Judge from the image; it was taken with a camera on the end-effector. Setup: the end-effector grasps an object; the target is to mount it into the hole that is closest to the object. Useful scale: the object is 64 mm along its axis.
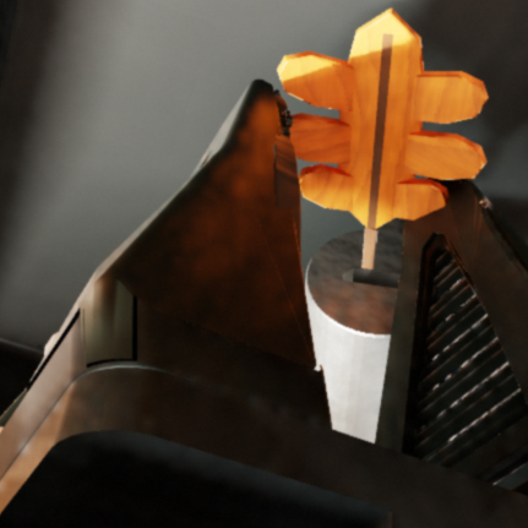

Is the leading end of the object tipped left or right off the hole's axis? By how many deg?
right, 1°
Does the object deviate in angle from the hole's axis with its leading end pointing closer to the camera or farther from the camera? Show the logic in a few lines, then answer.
If it were straight, the object would be seen about 45° from end-on
It's seen about 36° from end-on
Its back end leans 45 - 36 = 9° closer to the camera, so its leading end points farther from the camera
=> farther
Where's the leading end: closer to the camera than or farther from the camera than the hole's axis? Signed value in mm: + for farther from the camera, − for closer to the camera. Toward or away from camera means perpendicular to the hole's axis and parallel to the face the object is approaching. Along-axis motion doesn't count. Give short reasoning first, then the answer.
Leading end at (368, 265), hole at (378, 278)
Gap along the axis ≈ 2.9 mm
Pushed straight in, it lands at (367, 276)
Its miss has a component of 1.1 px farther from the camera
Scale that way ≈ 3.59 px/mm
Offset = 1.1 / 3.59 = 0.3 mm
=> 0.3
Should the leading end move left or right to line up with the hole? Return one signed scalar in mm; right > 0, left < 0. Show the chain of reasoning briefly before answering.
Leading end at (368, 265), hole at (378, 278)
Gap along the axis ≈ 2.9 mm
Pushed straight in, it lands at (367, 276)
Its miss has a component of 11.9 px left
Scale that way ≈ 4.92 px/mm
Offset = 11.9 / 4.92 = 2.4 mm
=> 2.4
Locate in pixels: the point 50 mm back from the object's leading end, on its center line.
(384, 82)
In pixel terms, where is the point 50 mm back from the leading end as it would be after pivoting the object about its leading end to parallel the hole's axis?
(391, 53)
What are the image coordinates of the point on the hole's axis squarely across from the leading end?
(379, 268)
